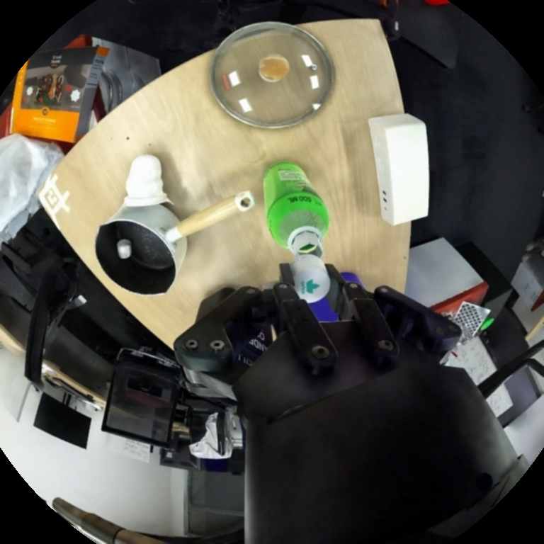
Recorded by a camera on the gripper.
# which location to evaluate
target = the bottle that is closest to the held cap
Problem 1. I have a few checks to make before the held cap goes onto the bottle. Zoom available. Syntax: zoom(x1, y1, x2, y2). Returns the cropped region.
zoom(250, 220, 350, 320)
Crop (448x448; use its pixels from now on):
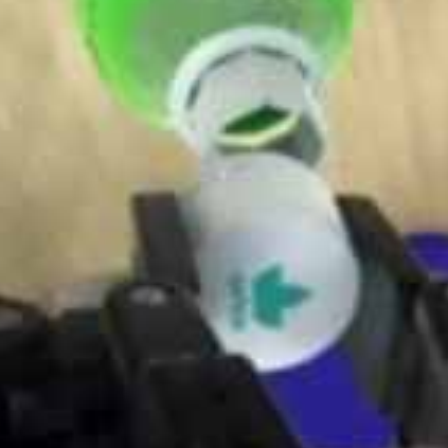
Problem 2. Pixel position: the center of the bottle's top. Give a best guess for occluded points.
[267, 154]
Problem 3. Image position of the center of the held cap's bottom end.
[250, 228]
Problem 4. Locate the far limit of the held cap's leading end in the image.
[270, 296]
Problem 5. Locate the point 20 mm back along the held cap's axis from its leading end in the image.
[269, 295]
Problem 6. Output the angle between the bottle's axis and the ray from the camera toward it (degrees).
38.1°
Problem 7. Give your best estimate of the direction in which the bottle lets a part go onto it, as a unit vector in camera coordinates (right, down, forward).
[-0.05, -0.65, 0.76]
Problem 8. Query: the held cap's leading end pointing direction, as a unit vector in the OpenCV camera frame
[-0.01, -0.52, 0.85]
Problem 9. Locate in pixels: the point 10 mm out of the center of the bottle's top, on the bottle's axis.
[277, 187]
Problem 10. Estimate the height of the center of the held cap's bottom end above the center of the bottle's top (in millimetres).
17.7 mm
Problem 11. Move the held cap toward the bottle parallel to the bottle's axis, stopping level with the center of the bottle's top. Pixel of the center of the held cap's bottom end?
[234, 166]
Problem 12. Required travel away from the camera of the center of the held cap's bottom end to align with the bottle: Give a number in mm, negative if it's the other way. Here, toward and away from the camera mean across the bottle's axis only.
-0.7
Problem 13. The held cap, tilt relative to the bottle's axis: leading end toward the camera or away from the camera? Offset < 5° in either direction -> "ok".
away
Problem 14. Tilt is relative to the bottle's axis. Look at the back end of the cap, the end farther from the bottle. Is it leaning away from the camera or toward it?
Toward it
